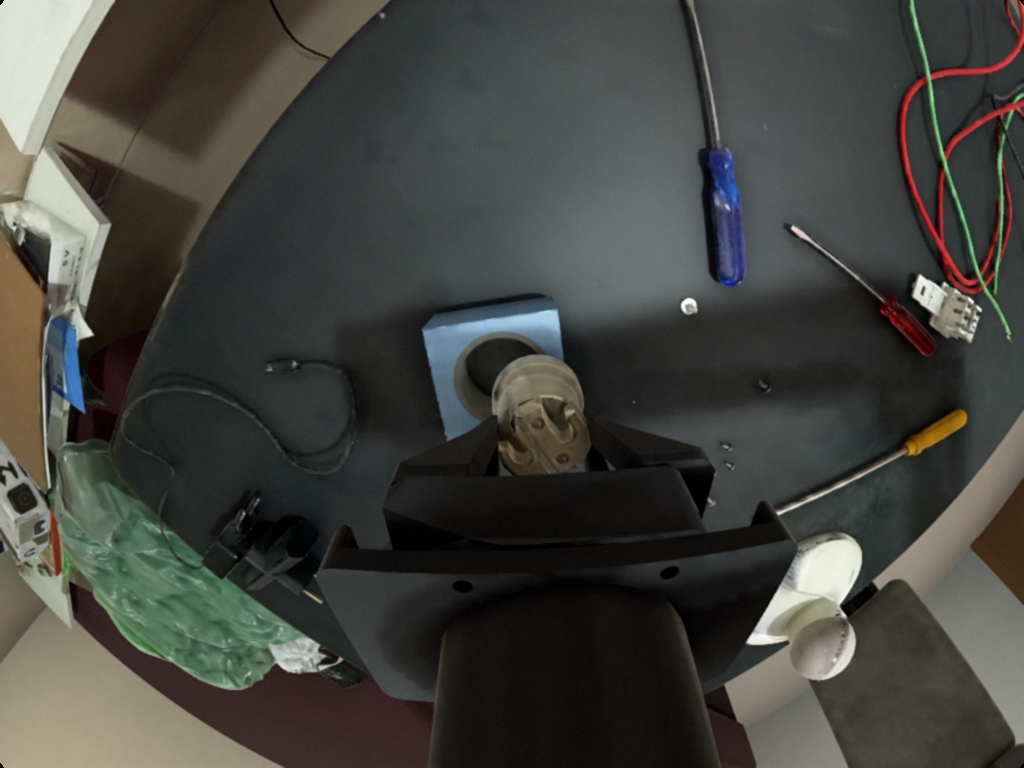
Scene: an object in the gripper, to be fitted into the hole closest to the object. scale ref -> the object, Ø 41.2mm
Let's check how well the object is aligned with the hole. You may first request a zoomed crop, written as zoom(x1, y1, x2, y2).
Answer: zoom(380, 260, 680, 560)
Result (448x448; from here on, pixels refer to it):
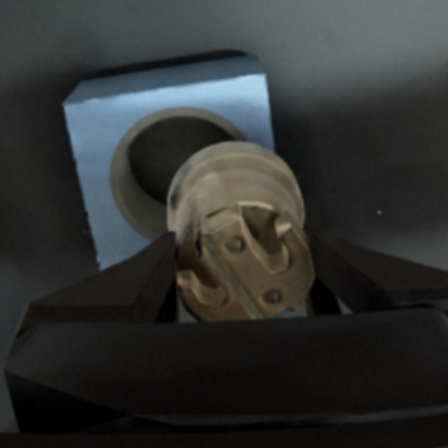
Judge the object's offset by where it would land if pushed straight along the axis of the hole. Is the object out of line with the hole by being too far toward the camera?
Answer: No
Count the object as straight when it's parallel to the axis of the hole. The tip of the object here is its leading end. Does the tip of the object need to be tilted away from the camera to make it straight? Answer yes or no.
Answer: yes
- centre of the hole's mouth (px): (184, 180)
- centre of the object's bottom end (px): (234, 203)
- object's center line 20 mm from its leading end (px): (238, 234)
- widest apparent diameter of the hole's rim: 132 px
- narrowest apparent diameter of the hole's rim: 124 px
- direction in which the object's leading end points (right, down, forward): [0.00, -0.40, 0.91]
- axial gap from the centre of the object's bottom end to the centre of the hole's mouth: 10.1 mm
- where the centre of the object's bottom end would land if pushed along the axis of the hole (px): (232, 191)
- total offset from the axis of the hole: 15.9 mm
